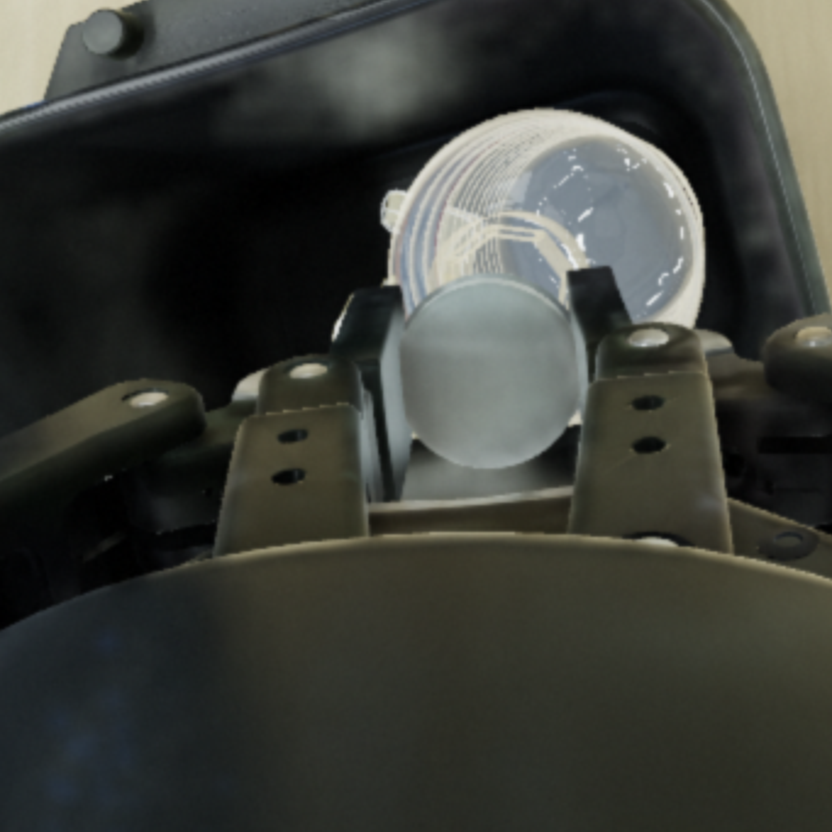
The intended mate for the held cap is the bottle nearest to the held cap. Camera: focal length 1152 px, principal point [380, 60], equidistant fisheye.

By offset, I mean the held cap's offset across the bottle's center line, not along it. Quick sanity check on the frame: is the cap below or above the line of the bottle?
Below

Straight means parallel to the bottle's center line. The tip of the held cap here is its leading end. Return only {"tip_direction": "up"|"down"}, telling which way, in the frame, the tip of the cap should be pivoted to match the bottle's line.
{"tip_direction": "up"}

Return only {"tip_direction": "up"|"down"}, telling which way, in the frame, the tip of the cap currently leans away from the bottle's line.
{"tip_direction": "down"}

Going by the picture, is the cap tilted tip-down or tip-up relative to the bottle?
tip-down

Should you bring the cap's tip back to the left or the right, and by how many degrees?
The right, 9°

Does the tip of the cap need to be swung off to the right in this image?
Yes.
